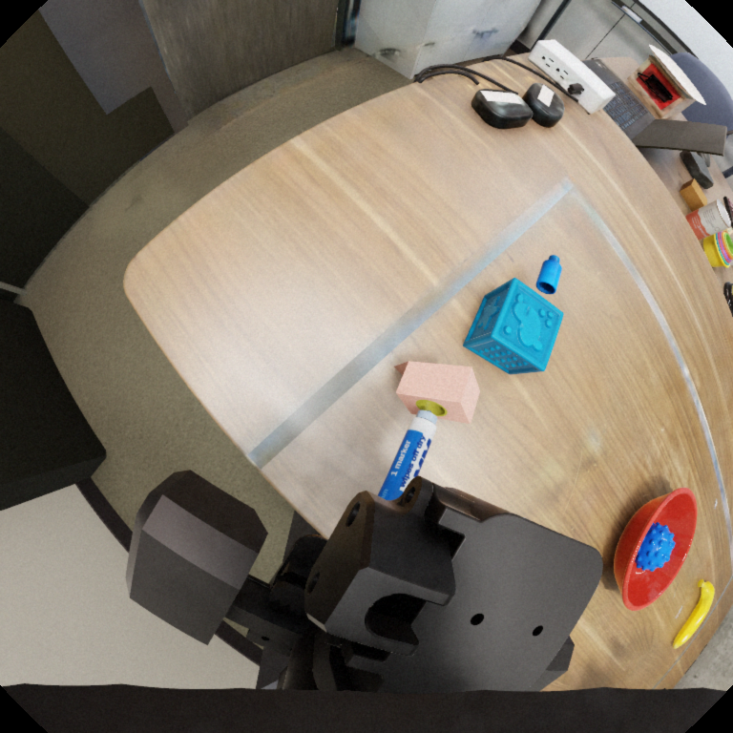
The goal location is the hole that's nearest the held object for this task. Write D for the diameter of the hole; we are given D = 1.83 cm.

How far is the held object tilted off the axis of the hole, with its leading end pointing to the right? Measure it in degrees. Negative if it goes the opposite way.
2
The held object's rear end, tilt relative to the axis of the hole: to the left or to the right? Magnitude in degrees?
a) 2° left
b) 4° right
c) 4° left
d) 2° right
a
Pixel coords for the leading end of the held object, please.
(429,410)
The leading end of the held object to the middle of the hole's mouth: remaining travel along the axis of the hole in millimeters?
2.8 mm
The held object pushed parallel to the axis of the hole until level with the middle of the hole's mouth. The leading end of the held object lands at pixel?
(430,406)
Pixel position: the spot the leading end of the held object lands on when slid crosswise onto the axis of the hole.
(430,412)
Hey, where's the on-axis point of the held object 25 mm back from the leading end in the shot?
(415,445)
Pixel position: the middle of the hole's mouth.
(431,408)
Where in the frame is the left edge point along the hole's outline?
(417,403)
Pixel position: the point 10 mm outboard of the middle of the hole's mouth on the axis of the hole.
(426,422)
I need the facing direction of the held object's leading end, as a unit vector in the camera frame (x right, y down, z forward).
[0.42, -0.80, 0.43]
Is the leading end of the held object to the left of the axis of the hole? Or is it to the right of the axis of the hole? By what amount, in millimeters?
0.6 mm left
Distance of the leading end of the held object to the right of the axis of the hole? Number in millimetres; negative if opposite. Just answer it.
-0.6
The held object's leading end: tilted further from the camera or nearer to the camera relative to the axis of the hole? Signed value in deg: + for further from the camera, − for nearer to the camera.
1
